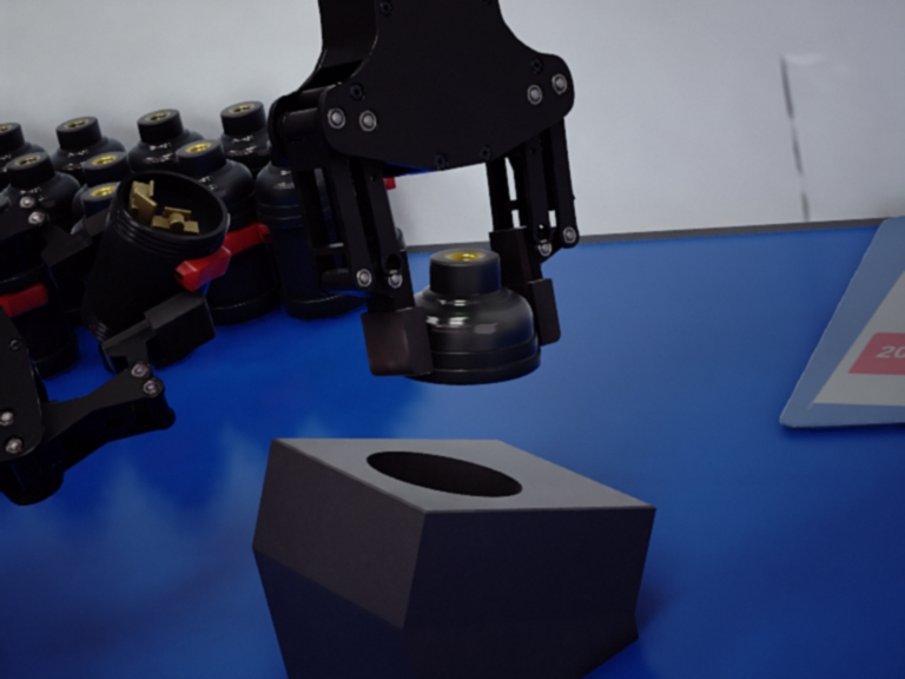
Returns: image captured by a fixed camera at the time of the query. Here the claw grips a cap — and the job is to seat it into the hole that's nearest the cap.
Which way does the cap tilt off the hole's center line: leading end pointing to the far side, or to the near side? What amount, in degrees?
6° to the far side

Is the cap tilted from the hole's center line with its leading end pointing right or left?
Right

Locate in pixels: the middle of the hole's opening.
(444, 473)

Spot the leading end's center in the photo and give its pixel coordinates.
(466, 365)

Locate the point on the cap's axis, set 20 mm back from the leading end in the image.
(465, 295)

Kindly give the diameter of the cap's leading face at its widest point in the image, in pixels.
148

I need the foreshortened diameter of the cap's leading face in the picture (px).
40

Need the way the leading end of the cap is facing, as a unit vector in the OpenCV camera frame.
[0.02, 0.97, 0.26]

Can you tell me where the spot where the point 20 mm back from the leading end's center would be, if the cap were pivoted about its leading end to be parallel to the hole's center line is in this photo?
(480, 295)

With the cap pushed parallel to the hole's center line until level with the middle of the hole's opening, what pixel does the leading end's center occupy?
(445, 473)

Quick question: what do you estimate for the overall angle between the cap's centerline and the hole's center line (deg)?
13
